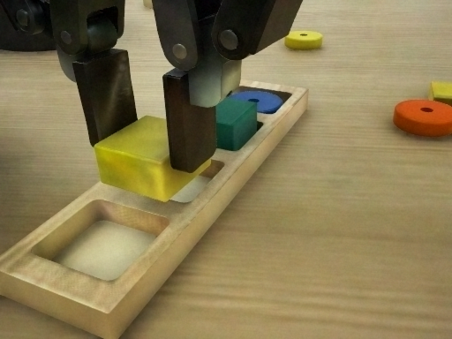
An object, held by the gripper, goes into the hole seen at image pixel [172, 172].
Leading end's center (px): (157, 173)
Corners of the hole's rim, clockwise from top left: (111, 183), (158, 147), (228, 162), (188, 204)
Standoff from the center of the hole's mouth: 16.1 mm
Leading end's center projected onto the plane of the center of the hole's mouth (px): (161, 206)
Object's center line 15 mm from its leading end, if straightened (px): (153, 140)

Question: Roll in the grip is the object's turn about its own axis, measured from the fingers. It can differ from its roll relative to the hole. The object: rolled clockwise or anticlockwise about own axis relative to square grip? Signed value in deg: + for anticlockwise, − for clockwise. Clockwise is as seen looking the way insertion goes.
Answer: 0

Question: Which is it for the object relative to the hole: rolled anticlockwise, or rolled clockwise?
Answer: Clockwise

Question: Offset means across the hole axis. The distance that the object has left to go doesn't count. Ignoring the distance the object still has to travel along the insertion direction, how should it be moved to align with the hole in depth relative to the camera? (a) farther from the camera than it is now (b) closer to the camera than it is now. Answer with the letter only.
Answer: a

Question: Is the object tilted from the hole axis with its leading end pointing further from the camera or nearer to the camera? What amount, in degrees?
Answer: Nearer, 1 deg
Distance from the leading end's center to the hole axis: 28.0 mm
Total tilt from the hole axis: 1 deg
